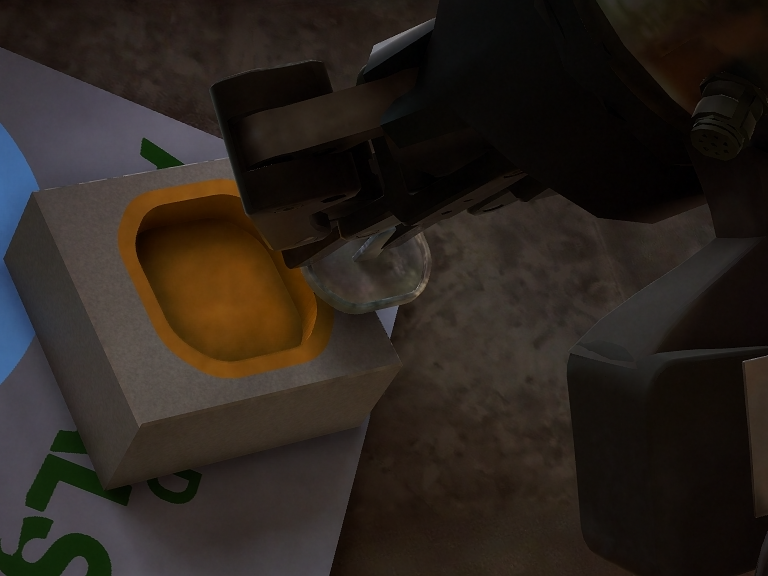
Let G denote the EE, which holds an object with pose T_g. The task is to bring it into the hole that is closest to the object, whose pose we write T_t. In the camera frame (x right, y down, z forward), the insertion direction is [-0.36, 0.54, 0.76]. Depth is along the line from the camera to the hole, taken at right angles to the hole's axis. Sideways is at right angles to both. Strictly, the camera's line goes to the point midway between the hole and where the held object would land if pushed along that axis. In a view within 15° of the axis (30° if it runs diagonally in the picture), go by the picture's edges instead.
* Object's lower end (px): [352, 236]
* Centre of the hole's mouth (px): [226, 275]
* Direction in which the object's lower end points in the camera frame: [-0.40, 0.43, 0.81]
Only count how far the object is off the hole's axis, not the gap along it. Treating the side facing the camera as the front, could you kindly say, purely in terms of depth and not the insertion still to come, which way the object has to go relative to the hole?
Toward the front
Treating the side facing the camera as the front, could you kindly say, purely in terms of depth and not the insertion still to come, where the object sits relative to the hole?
Behind it
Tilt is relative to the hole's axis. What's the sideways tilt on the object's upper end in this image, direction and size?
Right, 5°
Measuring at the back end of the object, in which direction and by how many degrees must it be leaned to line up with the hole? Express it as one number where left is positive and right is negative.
+5°
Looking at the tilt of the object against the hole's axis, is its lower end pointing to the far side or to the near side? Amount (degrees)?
5° to the far side
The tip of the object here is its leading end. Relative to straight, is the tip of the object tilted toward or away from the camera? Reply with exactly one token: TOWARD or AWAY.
AWAY
